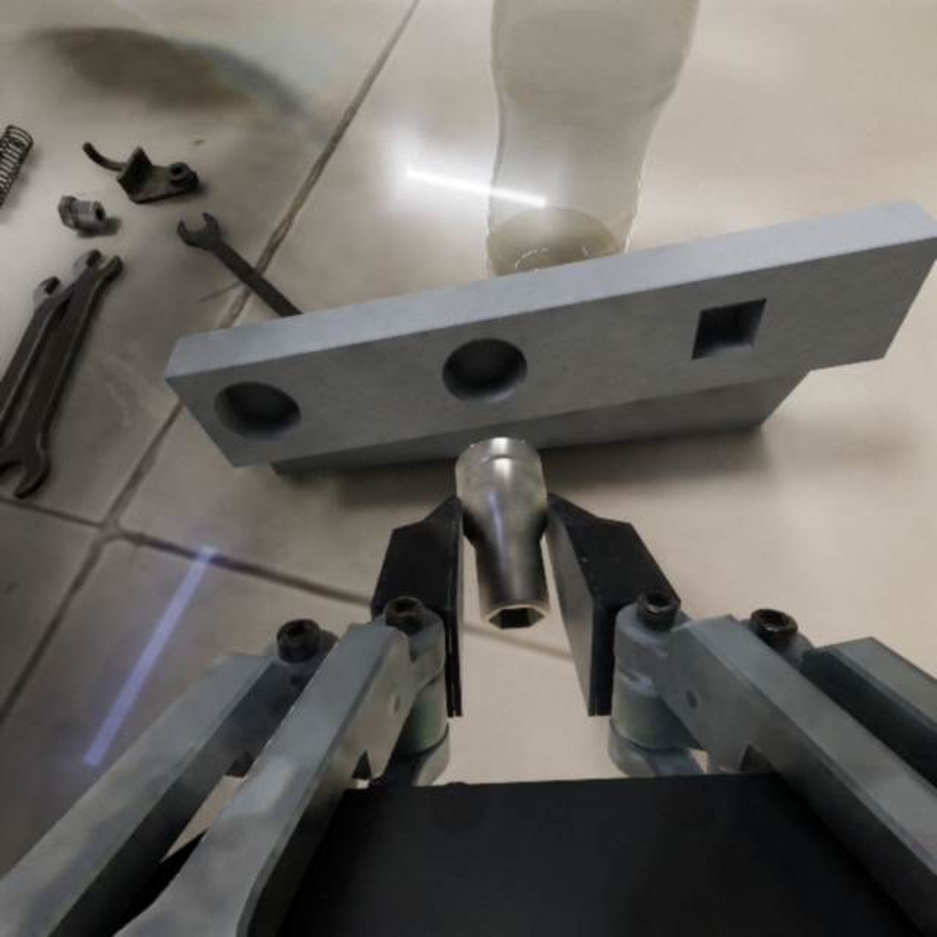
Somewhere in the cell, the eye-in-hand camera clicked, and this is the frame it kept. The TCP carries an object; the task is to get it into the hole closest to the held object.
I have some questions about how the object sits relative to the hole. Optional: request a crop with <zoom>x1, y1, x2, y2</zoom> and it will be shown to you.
<zoom>270, 290, 690, 710</zoom>
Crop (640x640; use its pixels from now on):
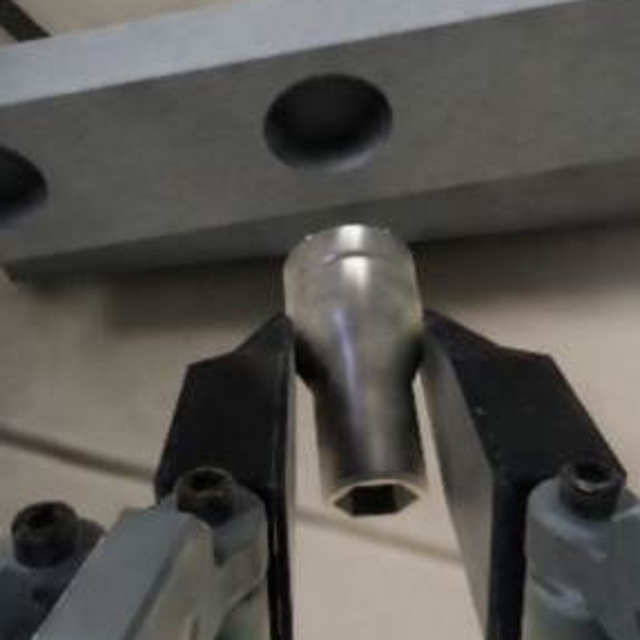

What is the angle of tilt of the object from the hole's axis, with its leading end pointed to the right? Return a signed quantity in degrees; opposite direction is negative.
1

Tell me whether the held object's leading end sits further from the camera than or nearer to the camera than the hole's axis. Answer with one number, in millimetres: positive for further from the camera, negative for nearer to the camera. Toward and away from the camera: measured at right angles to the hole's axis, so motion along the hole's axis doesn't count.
3.5

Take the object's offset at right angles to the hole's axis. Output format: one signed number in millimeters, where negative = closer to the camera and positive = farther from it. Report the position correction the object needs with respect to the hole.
-3.5

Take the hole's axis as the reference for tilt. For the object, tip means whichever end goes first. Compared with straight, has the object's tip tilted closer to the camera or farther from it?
Closer to the camera.

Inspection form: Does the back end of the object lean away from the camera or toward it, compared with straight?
The back end leans 2° away from the camera.
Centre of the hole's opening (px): (328, 126)
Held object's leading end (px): (347, 258)
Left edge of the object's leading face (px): (286, 266)
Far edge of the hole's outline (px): (334, 173)
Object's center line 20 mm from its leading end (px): (359, 361)
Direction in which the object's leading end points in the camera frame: [-0.06, -0.79, 0.61]
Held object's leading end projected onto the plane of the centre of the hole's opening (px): (330, 141)
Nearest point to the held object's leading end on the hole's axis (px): (344, 245)
